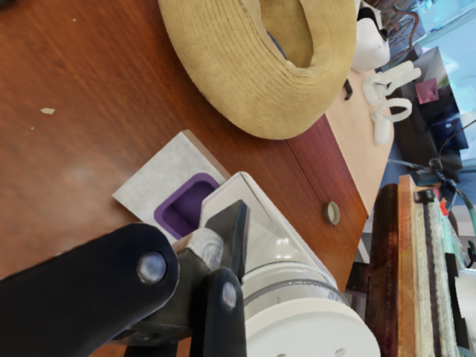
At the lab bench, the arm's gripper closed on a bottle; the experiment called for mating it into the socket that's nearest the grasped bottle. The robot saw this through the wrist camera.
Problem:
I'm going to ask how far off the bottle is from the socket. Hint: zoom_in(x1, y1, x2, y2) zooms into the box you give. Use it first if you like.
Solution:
zoom_in(130, 67, 420, 357)
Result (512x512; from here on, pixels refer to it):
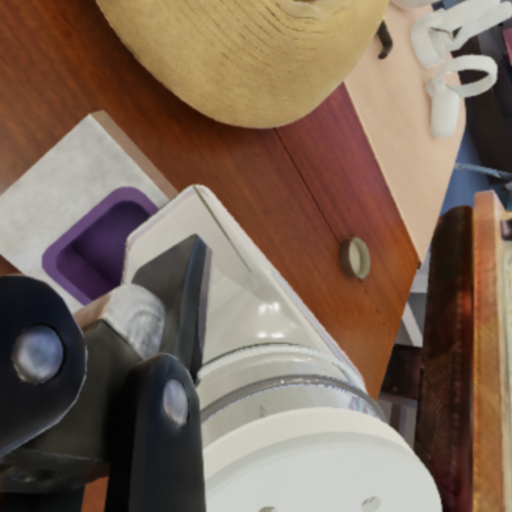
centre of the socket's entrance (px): (126, 264)
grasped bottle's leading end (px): (190, 243)
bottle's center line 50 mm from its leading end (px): (214, 312)
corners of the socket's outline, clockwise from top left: (47, 262), (128, 192), (201, 267), (124, 328)
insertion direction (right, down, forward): [-0.08, -0.30, 0.95]
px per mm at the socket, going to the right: 2.3
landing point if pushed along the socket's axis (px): (189, 240)
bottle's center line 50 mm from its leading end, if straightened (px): (204, 319)
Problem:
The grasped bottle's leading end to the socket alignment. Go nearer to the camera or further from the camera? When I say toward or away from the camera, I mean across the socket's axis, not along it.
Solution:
further
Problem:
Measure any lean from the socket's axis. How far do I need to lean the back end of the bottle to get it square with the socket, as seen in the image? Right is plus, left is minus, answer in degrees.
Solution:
-3°
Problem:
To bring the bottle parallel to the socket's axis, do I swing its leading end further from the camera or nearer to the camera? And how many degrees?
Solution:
nearer, 3°
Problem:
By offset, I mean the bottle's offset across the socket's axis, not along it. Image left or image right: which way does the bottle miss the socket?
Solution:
Image right
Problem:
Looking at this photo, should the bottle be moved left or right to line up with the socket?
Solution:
It should be moved left.
